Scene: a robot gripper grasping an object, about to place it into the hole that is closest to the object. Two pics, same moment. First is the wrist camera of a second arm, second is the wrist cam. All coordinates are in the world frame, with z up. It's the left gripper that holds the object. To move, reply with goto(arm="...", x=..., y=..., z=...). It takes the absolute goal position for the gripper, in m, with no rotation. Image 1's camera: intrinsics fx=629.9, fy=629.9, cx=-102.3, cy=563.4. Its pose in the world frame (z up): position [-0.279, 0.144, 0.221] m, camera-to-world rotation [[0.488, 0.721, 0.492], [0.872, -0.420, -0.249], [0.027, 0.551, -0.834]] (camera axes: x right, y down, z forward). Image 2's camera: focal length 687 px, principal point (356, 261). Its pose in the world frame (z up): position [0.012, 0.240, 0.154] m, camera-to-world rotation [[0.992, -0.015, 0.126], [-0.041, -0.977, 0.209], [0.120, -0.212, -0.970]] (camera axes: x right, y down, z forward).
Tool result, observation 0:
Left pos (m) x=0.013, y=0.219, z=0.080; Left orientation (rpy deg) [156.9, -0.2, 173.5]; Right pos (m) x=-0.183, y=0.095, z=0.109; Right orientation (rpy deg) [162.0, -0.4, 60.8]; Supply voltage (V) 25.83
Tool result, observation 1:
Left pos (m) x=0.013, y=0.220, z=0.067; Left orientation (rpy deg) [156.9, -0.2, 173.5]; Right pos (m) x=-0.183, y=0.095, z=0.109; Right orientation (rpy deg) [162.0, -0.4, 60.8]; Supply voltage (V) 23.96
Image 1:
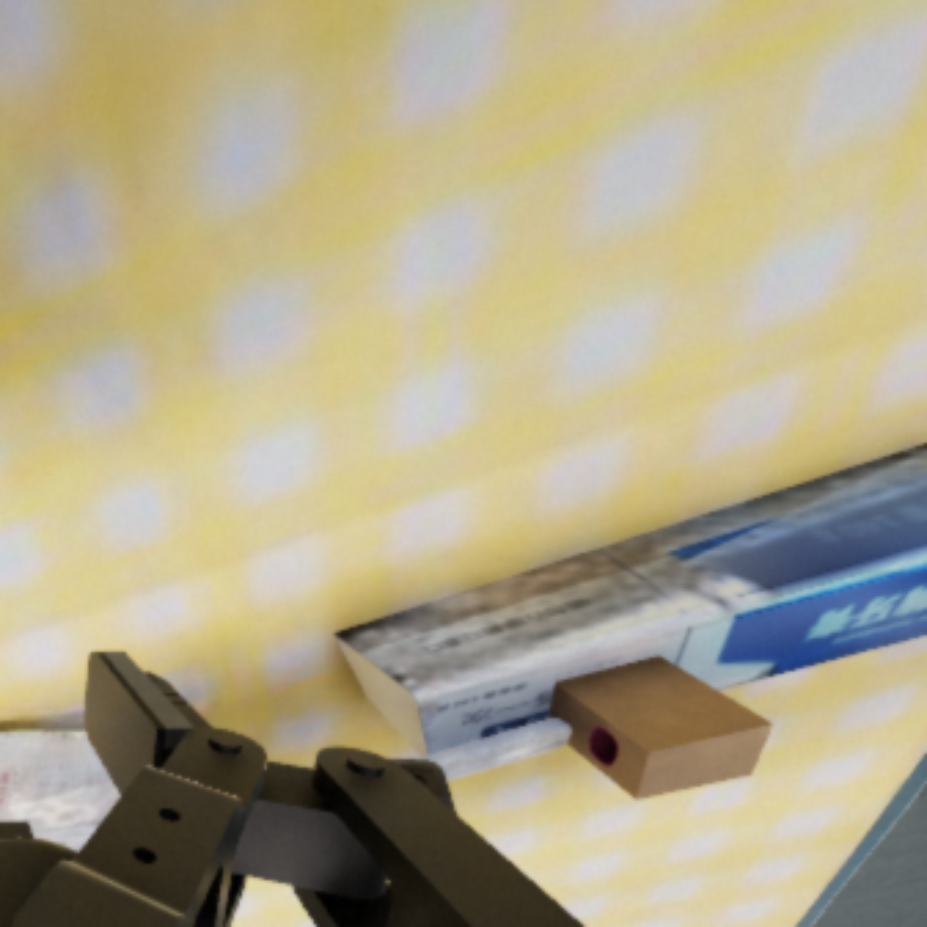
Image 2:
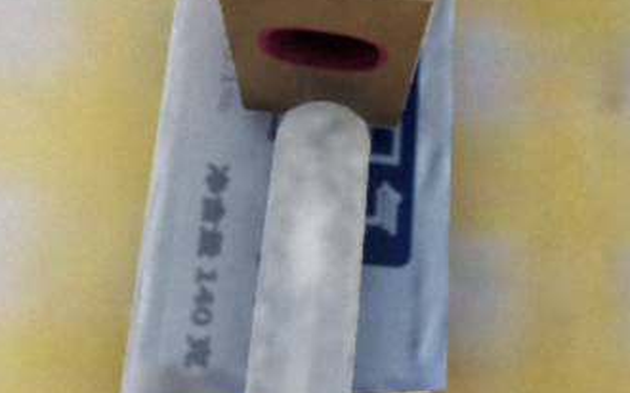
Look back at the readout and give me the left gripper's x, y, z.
x=0.013, y=0.220, z=0.067

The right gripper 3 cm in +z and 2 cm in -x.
goto(arm="right", x=-0.203, y=0.095, z=0.139)

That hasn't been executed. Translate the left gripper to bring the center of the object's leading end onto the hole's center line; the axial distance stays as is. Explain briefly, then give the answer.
Now at x=0.013, y=0.220, z=0.067
Move by x=-0.002, y=0.000, z=0.011
x: 0.013 - 0.002 = 0.011
y: 0.220 + 0.000 = 0.220
z: 0.067 + 0.011 = 0.078
So: goto(arm="left", x=0.011, y=0.220, z=0.078)
